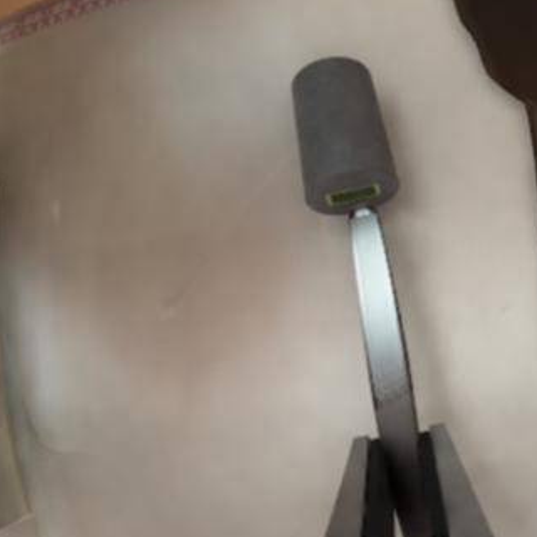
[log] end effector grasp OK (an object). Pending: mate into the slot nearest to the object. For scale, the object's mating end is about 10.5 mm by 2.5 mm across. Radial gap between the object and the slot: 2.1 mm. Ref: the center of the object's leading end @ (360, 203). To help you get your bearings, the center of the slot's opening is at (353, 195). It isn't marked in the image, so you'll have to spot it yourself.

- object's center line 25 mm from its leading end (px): (374, 279)
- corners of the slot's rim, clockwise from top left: (328, 195), (375, 185), (377, 194), (332, 204)
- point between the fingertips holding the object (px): (406, 467)
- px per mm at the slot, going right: 3.2
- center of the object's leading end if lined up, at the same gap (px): (354, 202)
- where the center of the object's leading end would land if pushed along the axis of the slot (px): (359, 196)
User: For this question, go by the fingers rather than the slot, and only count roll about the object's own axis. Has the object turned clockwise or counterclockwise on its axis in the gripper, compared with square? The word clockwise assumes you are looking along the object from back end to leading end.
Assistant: counterclockwise
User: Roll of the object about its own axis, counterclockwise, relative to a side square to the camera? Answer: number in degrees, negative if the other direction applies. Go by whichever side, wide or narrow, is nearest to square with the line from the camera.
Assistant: 11.8
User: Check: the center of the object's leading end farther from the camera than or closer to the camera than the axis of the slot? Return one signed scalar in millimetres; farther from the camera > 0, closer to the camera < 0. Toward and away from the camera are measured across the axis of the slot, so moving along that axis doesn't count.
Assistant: 2
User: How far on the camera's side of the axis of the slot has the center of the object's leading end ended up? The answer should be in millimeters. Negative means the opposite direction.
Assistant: -2
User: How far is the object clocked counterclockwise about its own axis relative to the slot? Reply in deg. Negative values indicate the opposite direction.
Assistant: 9.2
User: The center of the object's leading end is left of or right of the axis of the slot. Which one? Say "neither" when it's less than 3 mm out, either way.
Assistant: neither
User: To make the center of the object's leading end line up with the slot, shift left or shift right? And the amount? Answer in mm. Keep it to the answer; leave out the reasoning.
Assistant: 2 mm left
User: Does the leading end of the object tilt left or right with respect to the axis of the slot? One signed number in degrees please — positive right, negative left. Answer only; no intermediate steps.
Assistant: 1.1
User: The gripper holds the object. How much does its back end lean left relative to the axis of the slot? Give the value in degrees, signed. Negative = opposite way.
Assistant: 1.1
